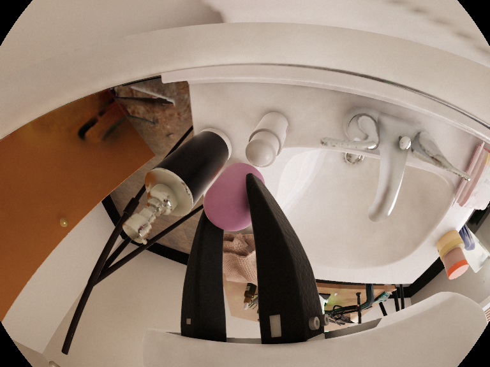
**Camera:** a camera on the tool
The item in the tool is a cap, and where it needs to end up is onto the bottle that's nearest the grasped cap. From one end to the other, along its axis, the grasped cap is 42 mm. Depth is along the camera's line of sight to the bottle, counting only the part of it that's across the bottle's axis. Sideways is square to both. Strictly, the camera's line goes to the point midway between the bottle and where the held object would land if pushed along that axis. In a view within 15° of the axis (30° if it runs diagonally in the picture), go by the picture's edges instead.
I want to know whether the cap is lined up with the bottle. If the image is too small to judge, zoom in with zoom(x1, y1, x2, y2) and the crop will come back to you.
zoom(200, 140, 300, 240)
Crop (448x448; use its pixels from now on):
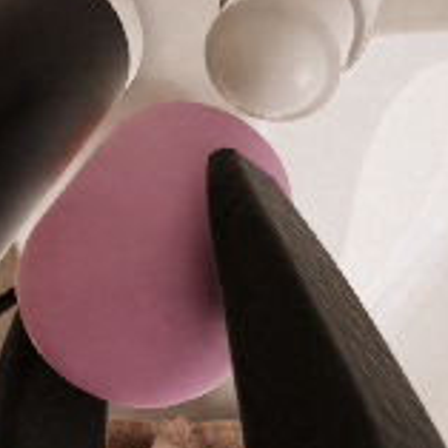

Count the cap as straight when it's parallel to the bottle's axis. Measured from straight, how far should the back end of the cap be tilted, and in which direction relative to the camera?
6°, away from the camera

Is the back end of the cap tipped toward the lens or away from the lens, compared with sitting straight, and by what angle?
Toward the lens, 6°

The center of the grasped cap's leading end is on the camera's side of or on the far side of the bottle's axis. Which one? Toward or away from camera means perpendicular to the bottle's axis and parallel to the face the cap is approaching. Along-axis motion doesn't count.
Far side
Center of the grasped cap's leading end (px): (190, 195)
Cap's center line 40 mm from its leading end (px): (115, 331)
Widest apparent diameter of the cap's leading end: 206 px
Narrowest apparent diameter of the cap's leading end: 173 px
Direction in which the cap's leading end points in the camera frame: [0.25, -0.47, 0.84]
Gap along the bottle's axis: 34.0 mm
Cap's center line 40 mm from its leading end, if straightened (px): (111, 349)
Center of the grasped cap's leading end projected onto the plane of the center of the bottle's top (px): (237, 105)
